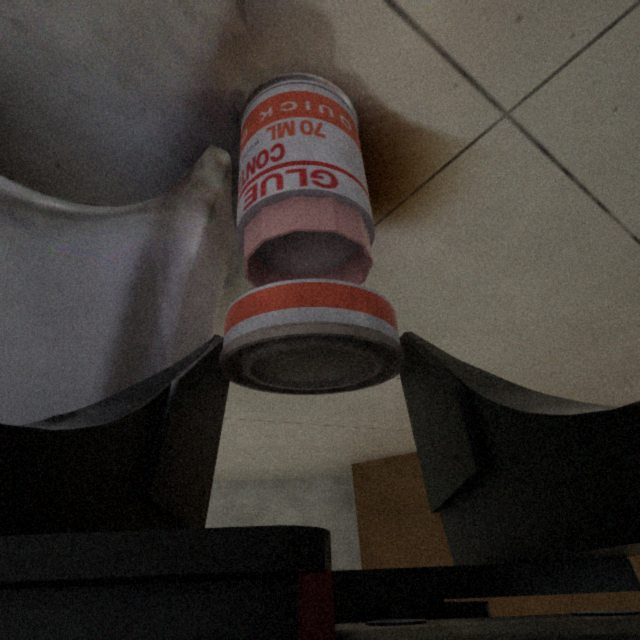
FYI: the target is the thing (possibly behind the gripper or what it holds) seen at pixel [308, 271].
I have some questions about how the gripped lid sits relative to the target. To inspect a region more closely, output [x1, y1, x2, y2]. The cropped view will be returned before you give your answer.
[130, 140, 420, 430]
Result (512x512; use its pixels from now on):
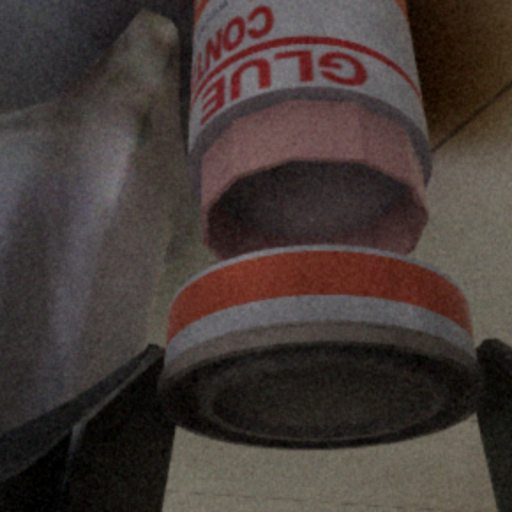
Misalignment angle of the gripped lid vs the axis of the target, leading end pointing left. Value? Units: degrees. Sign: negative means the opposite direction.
-1.9
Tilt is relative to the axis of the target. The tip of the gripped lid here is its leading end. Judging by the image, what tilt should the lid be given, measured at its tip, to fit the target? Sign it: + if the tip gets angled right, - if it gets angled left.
-1.9°
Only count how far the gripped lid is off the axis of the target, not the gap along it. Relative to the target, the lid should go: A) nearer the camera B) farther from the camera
B
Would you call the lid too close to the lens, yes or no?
Yes
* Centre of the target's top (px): (315, 231)
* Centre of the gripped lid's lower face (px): (321, 324)
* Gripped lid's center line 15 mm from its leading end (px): (322, 386)
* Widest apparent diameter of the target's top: 227 px
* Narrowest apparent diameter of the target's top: 129 px
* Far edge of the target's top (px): (318, 287)
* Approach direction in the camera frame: [-0.07, -0.89, 0.45]
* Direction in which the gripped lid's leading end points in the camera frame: [-0.04, -0.90, 0.44]
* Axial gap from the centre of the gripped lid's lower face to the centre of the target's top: 3.35 cm
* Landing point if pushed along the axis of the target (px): (313, 206)
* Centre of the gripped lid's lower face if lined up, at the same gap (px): (322, 345)
